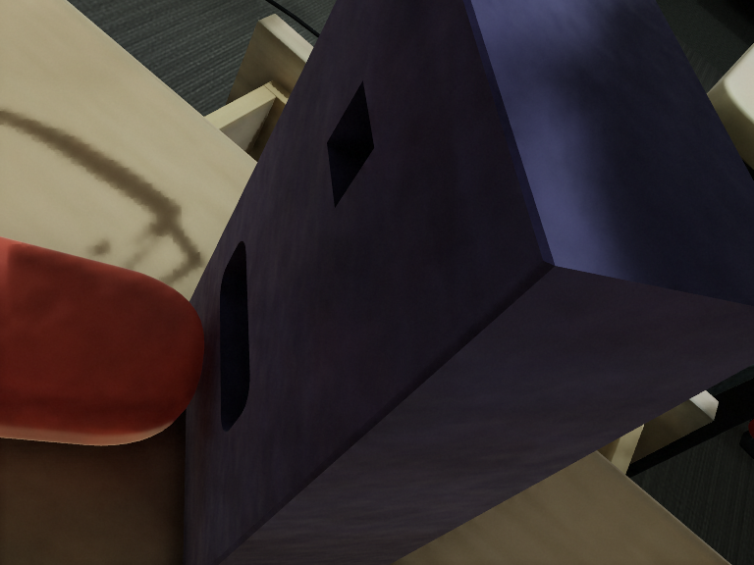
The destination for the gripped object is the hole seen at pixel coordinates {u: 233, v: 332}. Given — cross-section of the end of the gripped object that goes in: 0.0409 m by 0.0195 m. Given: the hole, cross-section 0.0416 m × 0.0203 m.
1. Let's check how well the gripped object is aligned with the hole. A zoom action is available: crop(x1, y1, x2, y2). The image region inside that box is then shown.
crop(0, 145, 420, 565)
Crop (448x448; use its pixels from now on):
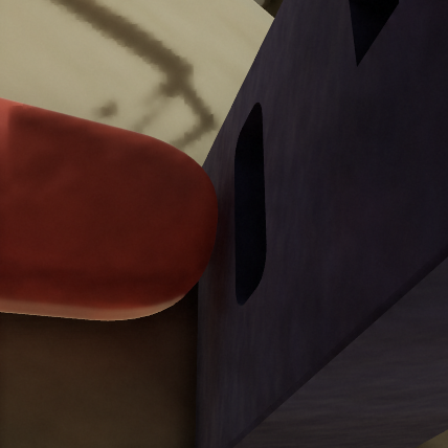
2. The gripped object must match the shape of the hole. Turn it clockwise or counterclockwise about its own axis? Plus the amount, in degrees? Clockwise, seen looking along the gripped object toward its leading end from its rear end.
counterclockwise, 7°
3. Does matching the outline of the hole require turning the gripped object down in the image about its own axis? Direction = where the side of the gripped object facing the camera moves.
no
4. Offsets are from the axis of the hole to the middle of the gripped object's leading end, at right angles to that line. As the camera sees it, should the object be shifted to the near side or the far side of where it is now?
the near side
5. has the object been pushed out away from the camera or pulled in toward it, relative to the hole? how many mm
pushed out away from the camera, 19.7 mm
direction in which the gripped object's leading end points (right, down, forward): [0.88, 0.23, 0.42]
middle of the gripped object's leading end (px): (208, 238)
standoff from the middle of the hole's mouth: 2.7 mm
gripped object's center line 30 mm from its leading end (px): (66, 213)
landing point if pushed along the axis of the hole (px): (220, 240)
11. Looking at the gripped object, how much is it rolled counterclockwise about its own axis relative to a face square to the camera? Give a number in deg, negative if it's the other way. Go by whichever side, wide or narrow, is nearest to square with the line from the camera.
22
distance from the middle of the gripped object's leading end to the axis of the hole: 21.7 mm
